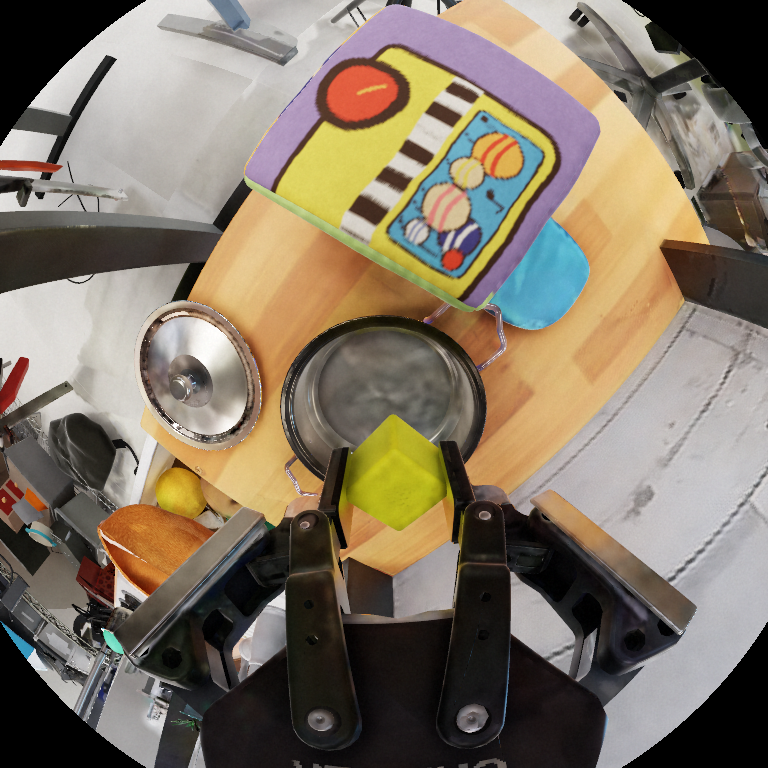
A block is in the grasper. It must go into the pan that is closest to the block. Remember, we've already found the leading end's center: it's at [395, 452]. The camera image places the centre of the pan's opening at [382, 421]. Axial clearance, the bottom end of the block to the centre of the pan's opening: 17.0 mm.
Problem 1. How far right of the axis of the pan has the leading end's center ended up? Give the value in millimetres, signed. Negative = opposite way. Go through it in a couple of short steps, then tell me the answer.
Leading end at [395, 452], pan at [382, 421]
Gap along the axis ≈ 17.0 mm
Pushed straight in, it lands at [394, 432]
Its miss has a component of 11.7 px right
Scale that way ≈ 2.1 px/mm
Offset = 11.7 / 2.1 = 5.6 mm
Answer: 5.6

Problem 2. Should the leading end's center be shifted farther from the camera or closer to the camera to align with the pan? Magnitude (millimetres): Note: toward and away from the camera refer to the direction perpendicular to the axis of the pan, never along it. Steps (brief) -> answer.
Leading end at [395, 452], pan at [382, 421]
Gap along the axis ≈ 17.0 mm
Pushed straight in, it lands at [394, 432]
Its miss has a component of 11.0 px farther from the camera
Scale that way ≈ 1.81 px/mm
Offset = 11.0 / 1.81 = 6.1 mm
Answer: Closer, 6.1 mm

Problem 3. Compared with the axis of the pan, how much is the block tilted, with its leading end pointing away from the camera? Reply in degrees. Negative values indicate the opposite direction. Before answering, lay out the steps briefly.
If it were straight, the block would be seen about 35° from end-on
It's seen about 34° from end-on
Its tail end leans 35 - 34 = 1° closer to the camera, so its leading end points farther from the camera
Answer: 1

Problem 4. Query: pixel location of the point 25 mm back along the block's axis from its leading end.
[396, 489]

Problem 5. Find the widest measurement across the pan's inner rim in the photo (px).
200 px

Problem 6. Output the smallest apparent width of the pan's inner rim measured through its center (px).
176 px

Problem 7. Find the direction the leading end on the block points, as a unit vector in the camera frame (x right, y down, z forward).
[0.01, -0.36, 0.93]

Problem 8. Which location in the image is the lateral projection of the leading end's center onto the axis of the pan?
[382, 441]

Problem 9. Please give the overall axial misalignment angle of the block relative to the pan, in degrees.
1°
